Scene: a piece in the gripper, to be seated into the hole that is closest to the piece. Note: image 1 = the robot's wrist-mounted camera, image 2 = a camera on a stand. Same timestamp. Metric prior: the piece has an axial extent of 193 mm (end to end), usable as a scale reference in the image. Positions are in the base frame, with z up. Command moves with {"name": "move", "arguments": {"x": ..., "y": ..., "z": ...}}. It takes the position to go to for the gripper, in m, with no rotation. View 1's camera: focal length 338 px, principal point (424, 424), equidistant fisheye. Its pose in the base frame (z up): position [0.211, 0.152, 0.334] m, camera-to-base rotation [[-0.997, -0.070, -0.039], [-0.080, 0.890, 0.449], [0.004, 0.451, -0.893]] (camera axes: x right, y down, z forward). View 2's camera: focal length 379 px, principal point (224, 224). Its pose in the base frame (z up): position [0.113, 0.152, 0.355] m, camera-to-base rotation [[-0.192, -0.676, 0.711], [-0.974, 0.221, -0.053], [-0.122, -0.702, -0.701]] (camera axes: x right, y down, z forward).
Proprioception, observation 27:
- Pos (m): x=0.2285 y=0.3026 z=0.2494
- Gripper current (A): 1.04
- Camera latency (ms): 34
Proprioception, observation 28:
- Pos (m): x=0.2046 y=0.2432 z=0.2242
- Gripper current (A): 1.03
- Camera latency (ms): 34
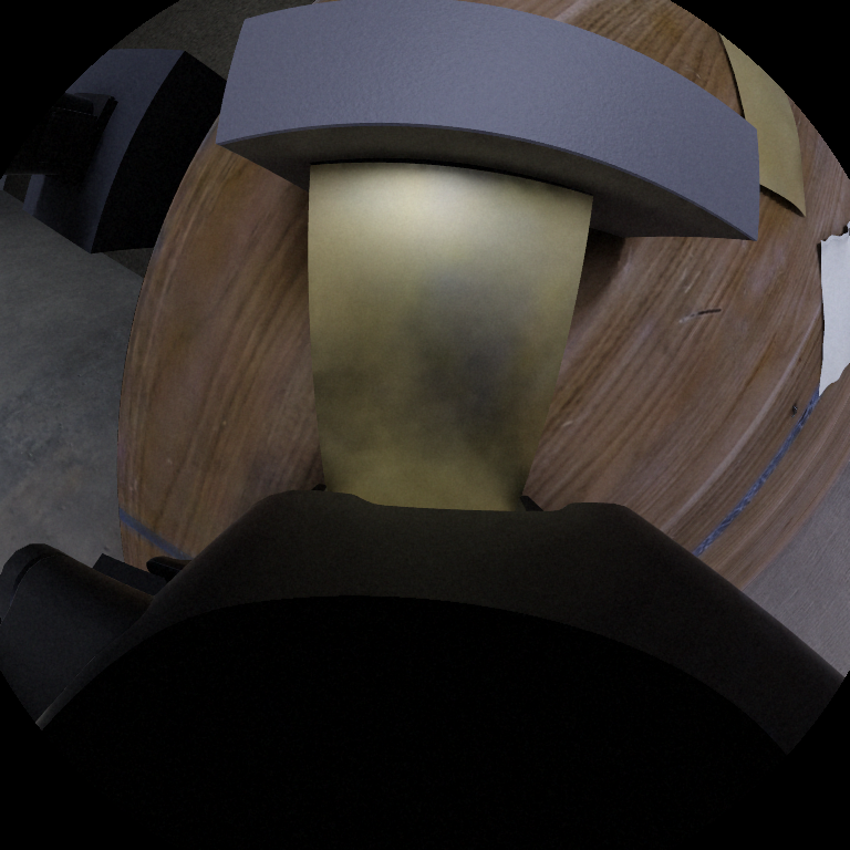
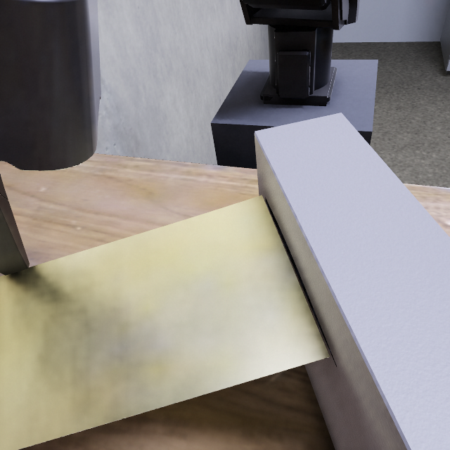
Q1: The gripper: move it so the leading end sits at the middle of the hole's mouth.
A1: {"name": "move", "arguments": {"x": 0.2045, "y": 0.2414, "z": 0.2211}}

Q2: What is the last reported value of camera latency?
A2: 34 ms
